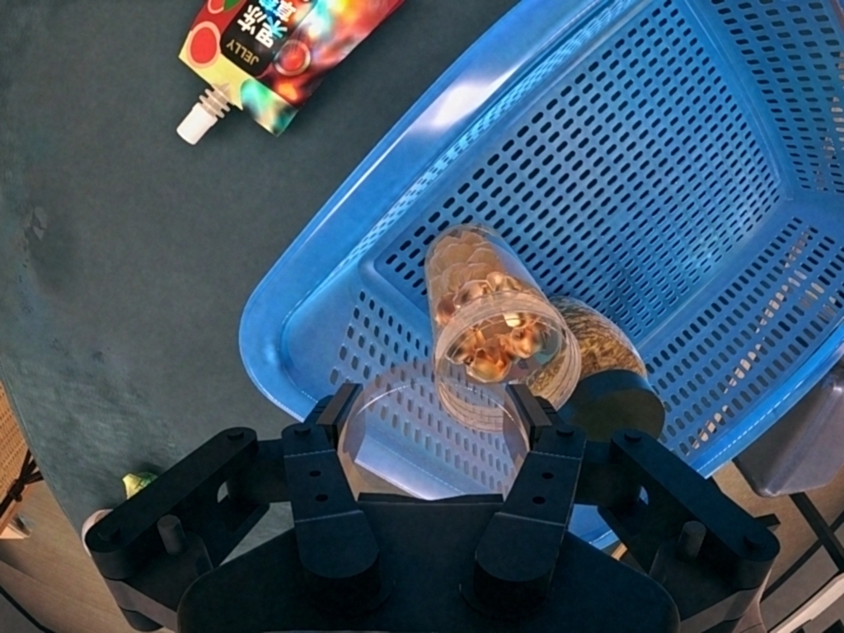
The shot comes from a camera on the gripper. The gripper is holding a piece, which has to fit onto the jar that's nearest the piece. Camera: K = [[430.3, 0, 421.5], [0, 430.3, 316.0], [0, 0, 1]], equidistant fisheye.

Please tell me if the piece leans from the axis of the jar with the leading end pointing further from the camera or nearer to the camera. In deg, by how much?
further, 15°
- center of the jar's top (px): (510, 377)
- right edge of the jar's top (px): (582, 359)
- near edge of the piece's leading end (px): (411, 361)
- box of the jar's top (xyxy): [435, 309, 581, 433]
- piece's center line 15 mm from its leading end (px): (433, 468)
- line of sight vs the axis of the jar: 38°
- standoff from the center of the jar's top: 27 mm
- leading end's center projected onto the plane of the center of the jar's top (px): (429, 389)
